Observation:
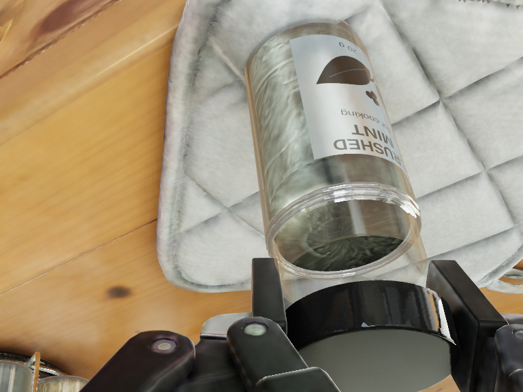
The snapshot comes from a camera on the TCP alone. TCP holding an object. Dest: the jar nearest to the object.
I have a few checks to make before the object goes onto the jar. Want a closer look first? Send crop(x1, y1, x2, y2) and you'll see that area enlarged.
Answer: crop(250, 122, 520, 392)
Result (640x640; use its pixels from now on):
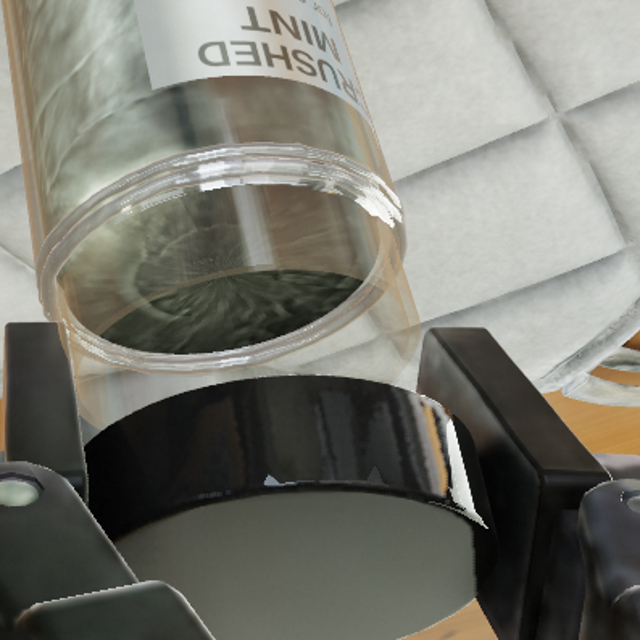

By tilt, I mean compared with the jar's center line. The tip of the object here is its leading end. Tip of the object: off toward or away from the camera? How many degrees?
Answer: Away, 2.8°

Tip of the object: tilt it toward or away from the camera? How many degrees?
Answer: Toward, 2.8°

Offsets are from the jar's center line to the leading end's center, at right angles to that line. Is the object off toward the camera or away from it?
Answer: away

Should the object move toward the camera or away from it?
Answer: toward

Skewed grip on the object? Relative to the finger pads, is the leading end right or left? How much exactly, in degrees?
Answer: 1.2° left

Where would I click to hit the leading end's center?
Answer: (267,480)

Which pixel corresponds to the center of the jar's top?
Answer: (242,365)

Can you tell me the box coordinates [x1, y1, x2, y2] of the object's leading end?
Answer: [63, 372, 475, 566]

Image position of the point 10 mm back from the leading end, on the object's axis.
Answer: (279,566)

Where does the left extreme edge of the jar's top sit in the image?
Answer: (67,401)

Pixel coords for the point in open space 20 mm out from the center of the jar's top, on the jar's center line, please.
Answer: (280,532)

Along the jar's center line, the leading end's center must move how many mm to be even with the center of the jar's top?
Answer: 11.7 mm

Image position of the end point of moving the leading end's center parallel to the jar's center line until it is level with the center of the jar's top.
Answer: (246,388)

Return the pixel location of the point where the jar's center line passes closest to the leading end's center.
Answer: (263,459)

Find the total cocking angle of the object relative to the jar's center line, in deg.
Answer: 4.9
